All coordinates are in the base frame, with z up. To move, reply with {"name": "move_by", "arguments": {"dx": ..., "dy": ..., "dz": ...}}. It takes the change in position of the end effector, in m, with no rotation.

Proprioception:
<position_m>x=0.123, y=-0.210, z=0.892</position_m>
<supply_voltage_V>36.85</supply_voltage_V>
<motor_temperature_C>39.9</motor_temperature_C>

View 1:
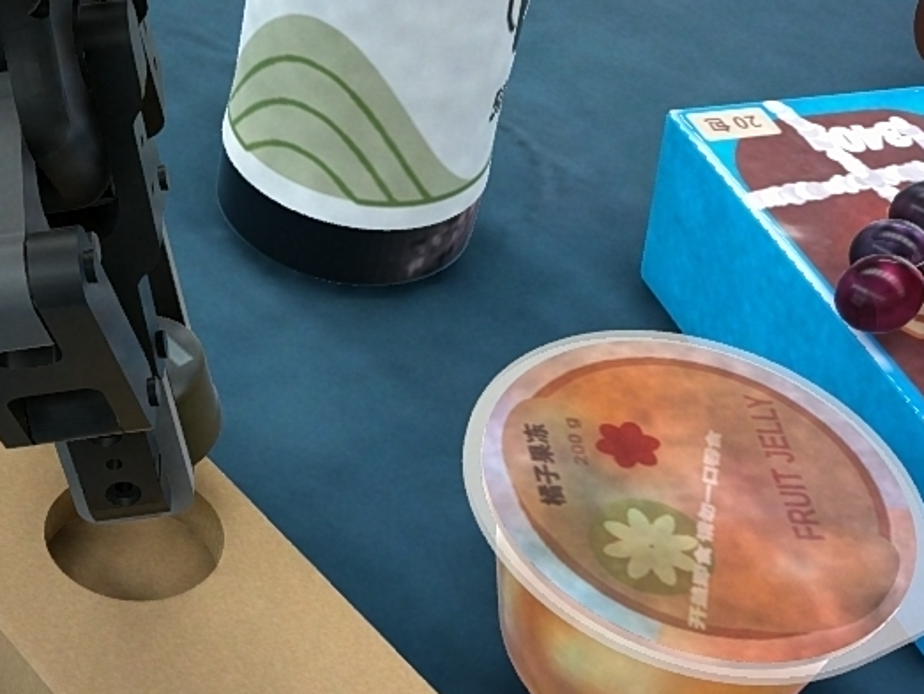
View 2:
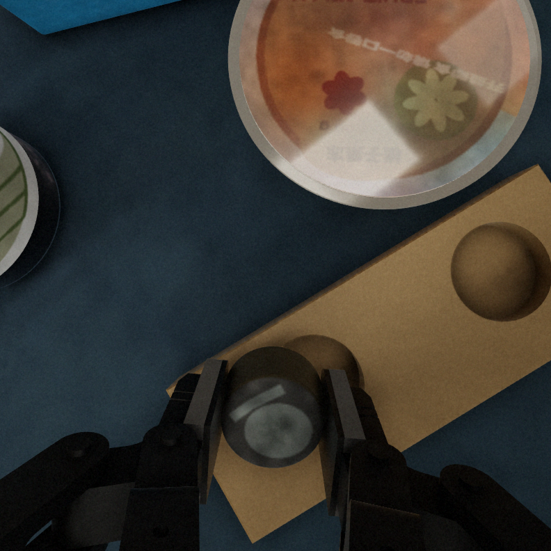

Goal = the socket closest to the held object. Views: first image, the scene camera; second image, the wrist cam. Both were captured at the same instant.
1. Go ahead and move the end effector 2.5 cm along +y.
{"name": "move_by", "arguments": {"dx": 0.000, "dy": 0.025, "dz": 0.000}}
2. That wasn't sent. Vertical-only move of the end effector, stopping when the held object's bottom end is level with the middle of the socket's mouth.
{"name": "move_by", "arguments": {"dx": 0.000, "dy": 0.000, "dz": -0.015}}
